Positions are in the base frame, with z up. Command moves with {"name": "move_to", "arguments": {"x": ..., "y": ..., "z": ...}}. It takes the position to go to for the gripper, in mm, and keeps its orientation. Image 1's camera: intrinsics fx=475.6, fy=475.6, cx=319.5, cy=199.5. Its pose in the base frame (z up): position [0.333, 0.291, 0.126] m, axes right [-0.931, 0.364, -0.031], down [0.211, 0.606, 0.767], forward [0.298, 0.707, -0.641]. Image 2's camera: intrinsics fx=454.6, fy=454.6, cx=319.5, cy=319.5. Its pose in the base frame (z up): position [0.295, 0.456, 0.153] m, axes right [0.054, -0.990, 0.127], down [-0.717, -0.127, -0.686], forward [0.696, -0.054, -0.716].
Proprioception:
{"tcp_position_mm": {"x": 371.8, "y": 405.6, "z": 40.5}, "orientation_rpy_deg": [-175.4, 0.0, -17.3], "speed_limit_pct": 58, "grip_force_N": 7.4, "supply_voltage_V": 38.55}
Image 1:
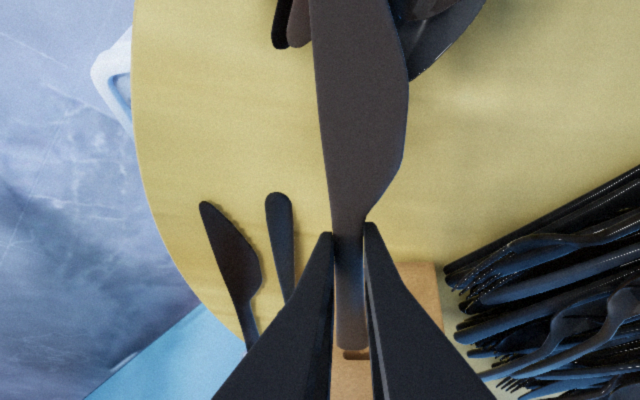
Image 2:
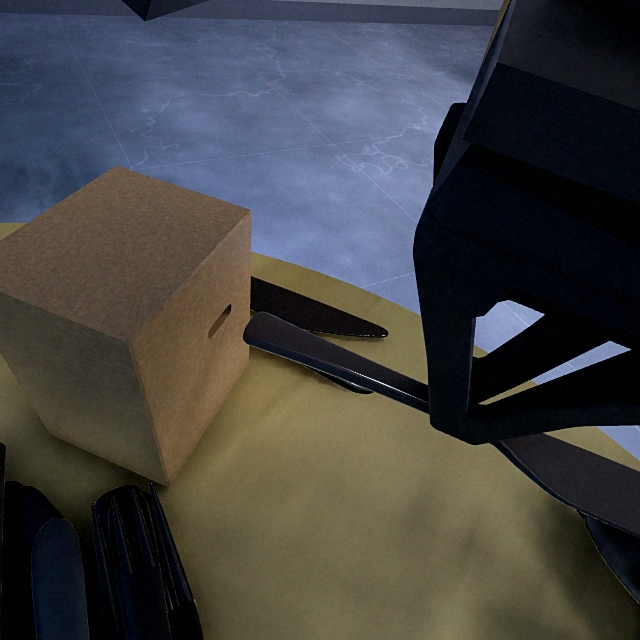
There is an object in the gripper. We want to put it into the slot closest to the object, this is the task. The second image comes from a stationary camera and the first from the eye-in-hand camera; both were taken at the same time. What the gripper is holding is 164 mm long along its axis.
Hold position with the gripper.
{"name": "move_to", "arguments": {"x": 371.8, "y": 405.6, "z": 40.5}}
